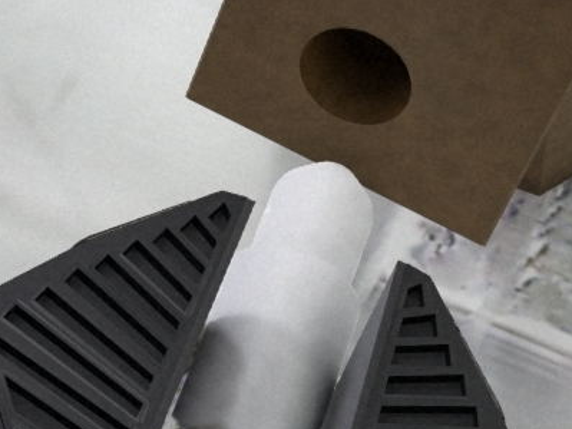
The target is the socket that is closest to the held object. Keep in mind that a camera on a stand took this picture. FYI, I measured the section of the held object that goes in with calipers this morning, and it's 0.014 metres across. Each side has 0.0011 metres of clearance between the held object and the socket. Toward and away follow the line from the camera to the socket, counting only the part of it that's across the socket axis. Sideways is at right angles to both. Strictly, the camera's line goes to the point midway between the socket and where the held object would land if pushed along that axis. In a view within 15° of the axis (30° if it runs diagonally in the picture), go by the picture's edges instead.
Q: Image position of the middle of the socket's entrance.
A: (355, 76)

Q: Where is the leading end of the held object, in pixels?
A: (333, 177)

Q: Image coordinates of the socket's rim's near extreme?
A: (376, 36)

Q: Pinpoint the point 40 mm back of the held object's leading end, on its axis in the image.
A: (249, 404)

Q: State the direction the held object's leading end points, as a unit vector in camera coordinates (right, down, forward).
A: [0.27, -0.68, 0.68]

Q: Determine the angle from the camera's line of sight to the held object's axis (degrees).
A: 48.5 degrees

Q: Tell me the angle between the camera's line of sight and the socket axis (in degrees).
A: 40.5 degrees

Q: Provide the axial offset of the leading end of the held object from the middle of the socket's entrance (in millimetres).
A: 14.7 mm

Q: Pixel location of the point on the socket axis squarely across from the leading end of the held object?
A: (320, 139)

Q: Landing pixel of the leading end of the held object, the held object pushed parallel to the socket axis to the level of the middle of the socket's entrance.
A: (367, 113)

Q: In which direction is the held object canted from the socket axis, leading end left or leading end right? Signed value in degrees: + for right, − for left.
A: -5.8

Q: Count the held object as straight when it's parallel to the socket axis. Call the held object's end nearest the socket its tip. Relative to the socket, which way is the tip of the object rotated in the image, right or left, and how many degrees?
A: Left, 5.8 degrees

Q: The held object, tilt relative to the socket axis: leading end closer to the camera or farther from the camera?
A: closer

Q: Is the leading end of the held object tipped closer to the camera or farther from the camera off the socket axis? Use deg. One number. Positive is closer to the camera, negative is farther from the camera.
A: 5.3

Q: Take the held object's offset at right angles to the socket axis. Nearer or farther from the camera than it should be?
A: farther

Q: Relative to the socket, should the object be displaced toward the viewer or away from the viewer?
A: Toward the viewer
